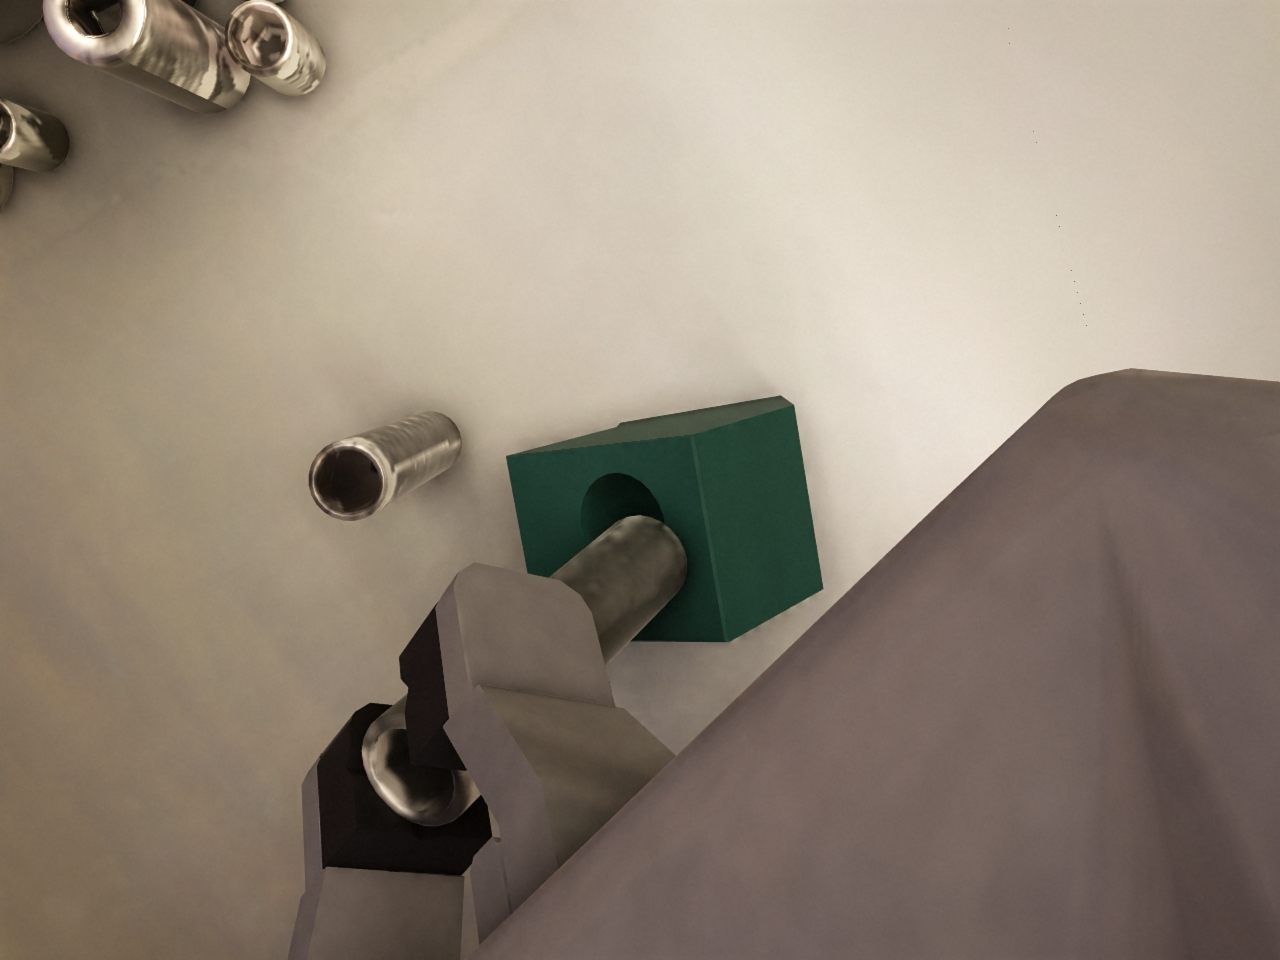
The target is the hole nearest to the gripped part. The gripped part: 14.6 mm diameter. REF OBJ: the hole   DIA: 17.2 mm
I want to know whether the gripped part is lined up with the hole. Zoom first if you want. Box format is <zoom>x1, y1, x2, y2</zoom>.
<zoom>470, 390, 810, 730</zoom>
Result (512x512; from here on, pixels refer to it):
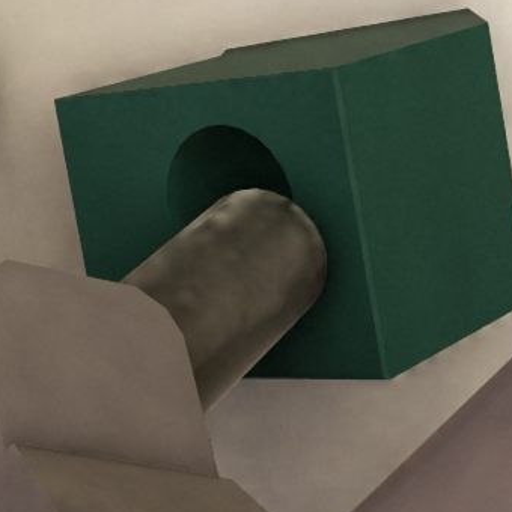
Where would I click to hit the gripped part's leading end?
(266, 251)
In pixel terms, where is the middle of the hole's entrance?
(228, 204)
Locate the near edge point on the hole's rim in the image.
(288, 179)
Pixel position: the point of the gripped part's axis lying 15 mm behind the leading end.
(201, 311)
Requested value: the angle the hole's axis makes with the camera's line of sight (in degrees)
39 degrees
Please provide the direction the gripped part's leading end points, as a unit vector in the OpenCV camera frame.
[0.42, -0.33, 0.84]
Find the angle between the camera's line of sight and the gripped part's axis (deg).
35 degrees
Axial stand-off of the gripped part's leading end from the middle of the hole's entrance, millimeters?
3 mm
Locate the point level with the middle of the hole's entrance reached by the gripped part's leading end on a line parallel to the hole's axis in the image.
(281, 245)
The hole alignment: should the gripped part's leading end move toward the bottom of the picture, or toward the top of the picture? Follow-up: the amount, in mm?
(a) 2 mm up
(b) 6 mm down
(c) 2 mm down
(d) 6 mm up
d
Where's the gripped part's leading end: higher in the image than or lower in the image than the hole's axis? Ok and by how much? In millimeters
lower, 6 mm
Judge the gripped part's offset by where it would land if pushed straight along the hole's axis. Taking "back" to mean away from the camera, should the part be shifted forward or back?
back
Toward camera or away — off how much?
5 mm toward the camera.
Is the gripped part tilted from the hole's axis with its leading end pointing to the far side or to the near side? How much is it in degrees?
far side, 6 degrees
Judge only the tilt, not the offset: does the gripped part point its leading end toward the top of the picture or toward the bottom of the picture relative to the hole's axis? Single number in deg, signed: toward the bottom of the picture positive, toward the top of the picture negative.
-11
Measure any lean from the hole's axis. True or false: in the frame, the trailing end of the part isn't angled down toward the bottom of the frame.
False
